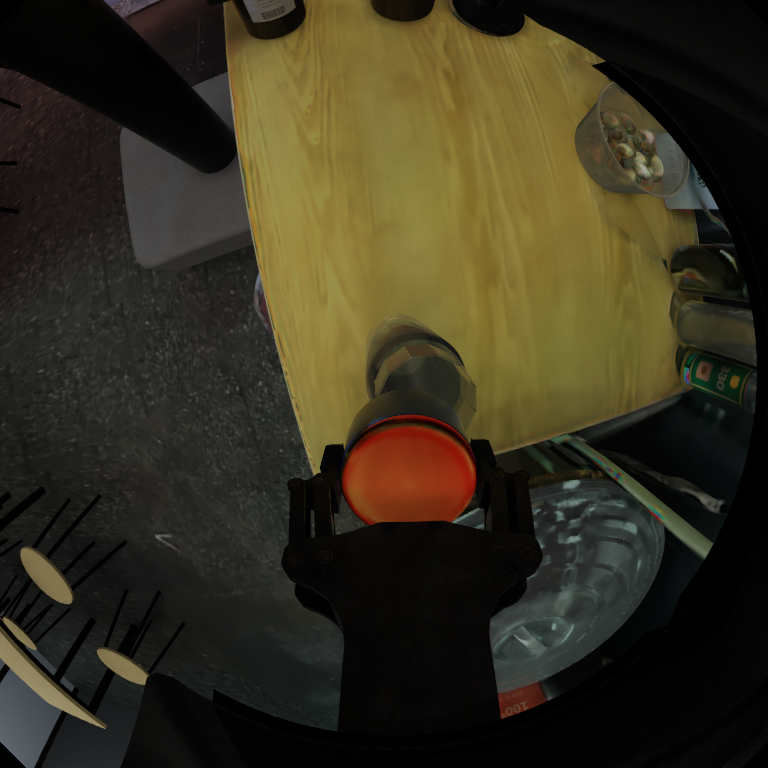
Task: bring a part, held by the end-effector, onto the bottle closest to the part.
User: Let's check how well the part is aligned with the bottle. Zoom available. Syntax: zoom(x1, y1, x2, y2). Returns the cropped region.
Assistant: zoom(300, 300, 540, 540)
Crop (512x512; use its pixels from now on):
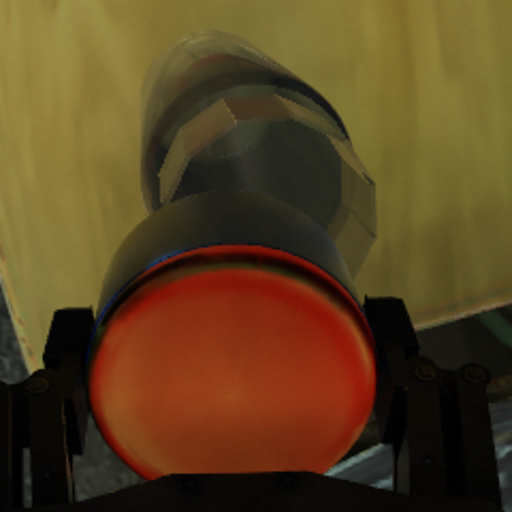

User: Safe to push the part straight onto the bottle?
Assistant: Not yet. Tilt the part's back end 4 degrees right and 2 degrees away from the camera, pivoting on its leading end. Shift the part 18.0 mm right and 14.4 mm towards the camera. Then guide it straight on.
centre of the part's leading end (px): (227, 310)
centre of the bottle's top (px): (272, 222)
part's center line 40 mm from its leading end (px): (233, 390)
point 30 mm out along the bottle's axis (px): (294, 267)
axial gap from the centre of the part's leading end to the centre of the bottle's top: 9.1 mm
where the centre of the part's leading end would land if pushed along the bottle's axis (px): (223, 295)
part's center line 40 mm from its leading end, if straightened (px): (247, 393)
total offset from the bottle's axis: 23.1 mm
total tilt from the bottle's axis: 4 degrees
